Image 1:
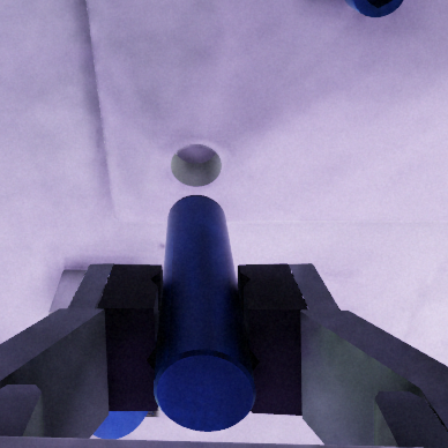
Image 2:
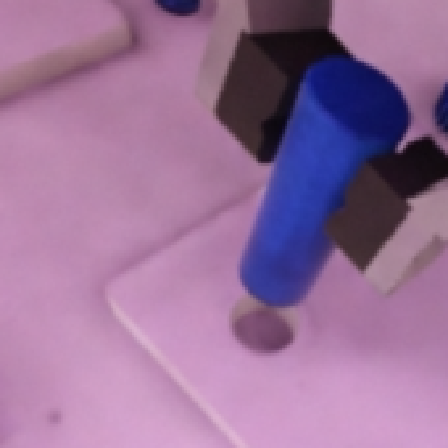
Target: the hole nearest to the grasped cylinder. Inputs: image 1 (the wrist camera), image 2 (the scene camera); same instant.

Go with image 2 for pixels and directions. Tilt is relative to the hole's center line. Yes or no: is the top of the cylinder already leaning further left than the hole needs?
no

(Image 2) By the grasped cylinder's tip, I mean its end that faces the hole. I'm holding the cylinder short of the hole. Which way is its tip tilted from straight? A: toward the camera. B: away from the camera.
A
